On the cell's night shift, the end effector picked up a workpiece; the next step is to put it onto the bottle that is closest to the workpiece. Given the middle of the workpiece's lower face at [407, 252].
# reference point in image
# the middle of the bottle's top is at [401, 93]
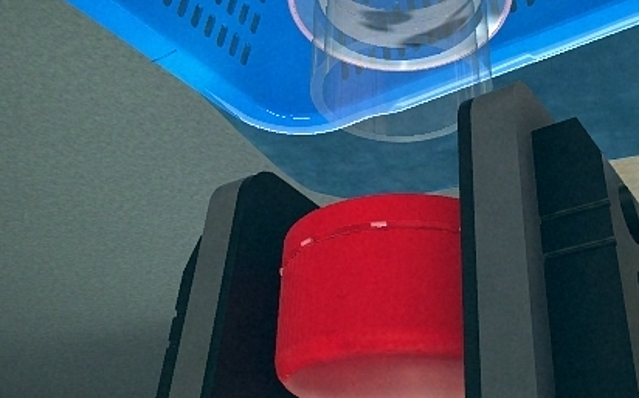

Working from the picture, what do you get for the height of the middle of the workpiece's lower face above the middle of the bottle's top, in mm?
22.4 mm
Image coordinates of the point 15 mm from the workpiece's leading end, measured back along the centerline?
[406, 372]
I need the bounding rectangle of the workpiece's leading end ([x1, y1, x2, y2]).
[284, 192, 531, 297]
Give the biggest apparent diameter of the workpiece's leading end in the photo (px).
247 px
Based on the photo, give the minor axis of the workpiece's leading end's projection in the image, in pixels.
105 px
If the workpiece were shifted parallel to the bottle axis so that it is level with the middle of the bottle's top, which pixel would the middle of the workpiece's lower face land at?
[405, 105]
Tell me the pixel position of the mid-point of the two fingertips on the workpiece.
[394, 214]
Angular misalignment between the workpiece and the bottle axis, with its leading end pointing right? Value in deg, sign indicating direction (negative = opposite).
1
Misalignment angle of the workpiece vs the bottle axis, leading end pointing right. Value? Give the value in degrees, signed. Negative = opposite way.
1
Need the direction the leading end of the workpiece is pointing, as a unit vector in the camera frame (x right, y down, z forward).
[0.02, -0.85, 0.53]
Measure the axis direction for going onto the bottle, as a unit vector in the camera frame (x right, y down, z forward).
[0.00, -0.85, 0.53]
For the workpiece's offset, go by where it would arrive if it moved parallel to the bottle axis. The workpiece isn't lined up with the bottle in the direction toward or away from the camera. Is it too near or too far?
Too far
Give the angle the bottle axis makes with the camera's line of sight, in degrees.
54°
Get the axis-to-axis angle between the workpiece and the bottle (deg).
2°
